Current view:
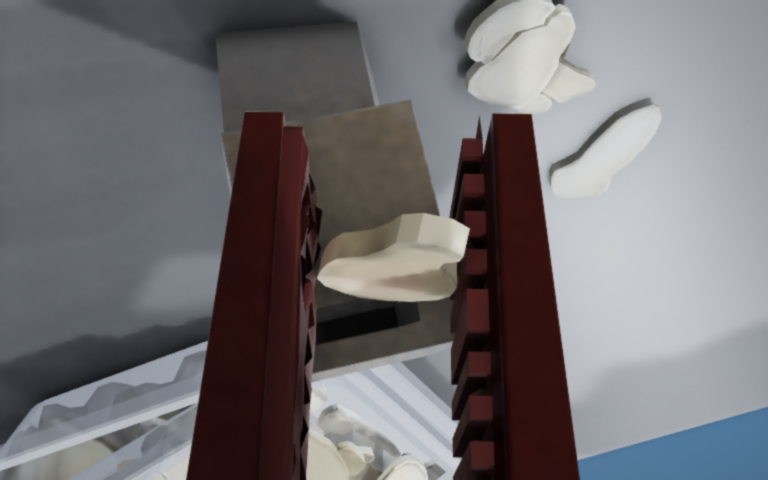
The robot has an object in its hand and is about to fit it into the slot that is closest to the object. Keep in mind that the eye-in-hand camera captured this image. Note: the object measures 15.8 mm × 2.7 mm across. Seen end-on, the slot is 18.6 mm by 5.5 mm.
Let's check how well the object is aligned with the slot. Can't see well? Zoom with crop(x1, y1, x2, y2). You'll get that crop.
crop(250, 130, 510, 390)
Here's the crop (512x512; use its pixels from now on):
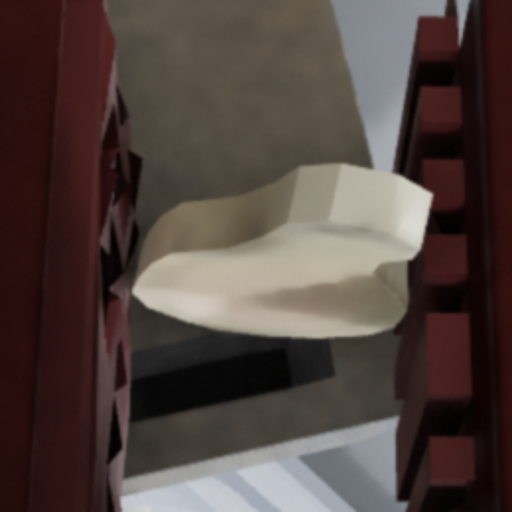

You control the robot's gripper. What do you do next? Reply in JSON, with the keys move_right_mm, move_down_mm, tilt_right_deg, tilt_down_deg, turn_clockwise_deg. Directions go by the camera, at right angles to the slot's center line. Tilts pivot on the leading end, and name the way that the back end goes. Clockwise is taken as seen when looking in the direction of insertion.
{"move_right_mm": 0.3, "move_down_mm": 0.3, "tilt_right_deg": 0, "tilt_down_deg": 0, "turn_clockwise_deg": -19}

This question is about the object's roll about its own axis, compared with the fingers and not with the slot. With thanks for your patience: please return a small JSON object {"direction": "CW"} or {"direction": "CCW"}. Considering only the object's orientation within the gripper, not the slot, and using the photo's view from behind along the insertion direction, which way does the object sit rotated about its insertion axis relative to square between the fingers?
{"direction": "CW"}

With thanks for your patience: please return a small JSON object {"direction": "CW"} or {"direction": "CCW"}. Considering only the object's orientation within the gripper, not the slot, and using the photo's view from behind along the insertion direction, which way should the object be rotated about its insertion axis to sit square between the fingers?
{"direction": "CCW"}

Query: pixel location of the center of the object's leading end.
x=254, y=314

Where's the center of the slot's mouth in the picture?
x=216, y=368

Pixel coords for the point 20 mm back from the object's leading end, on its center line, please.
x=300, y=255

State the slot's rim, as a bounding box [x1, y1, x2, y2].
[92, 309, 339, 428]

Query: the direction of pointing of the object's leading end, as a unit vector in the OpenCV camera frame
[-0.12, 0.21, 0.97]

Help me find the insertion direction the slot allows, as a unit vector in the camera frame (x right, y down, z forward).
[-0.13, 0.21, 0.97]

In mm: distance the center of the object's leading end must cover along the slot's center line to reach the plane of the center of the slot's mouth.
Unclear when looking along the axis: probably 14 to 29 mm. A look from the side would settle it.

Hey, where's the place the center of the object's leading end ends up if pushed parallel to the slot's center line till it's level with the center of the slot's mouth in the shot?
x=213, y=364
